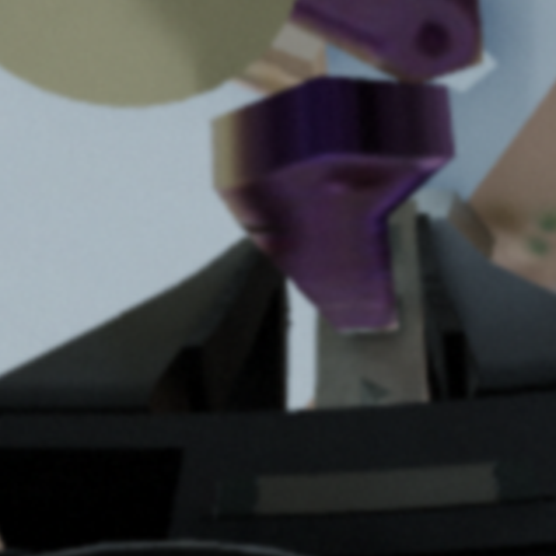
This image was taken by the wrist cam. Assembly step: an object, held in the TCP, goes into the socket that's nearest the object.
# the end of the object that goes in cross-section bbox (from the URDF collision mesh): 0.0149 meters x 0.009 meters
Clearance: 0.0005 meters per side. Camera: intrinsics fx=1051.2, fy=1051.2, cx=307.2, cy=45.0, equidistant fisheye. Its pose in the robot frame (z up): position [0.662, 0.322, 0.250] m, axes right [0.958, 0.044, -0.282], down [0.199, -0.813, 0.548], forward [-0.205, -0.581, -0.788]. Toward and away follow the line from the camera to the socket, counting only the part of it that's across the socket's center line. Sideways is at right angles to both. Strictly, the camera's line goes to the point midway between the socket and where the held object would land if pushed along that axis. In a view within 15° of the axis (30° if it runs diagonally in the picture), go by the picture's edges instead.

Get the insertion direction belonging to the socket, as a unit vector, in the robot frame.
[0.16, -0.92, -0.36]

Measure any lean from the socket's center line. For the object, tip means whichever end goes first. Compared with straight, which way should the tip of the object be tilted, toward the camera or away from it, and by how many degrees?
Toward the camera, 13°

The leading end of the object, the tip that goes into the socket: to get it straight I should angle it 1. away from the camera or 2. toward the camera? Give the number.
2

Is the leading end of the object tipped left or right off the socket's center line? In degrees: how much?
0 degrees

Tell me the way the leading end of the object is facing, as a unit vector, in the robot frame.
[0.02, -0.85, -0.52]

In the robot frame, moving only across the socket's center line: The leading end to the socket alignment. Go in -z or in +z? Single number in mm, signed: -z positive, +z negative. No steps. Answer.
1.3

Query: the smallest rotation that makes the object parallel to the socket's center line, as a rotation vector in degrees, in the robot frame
[-10, -4, 7]

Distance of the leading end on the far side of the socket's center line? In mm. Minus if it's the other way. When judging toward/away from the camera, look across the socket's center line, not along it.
-1.5

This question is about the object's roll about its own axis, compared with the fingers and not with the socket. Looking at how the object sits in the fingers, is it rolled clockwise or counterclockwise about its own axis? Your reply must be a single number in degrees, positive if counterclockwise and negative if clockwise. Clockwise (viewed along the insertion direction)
1

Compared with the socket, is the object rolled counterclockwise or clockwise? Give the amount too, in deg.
counterclockwise, 2 degrees
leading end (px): (367, 313)
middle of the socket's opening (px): (370, 316)
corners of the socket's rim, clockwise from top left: (337, 299), (402, 294), (403, 333), (337, 337)
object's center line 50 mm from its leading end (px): (347, 269)
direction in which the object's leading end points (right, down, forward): [0.13, 0.41, 0.90]
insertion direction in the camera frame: [0.21, 0.58, 0.79]
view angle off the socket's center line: 23 degrees
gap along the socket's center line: 6.0 mm
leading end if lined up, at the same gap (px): (366, 307)
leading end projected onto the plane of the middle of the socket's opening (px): (371, 322)
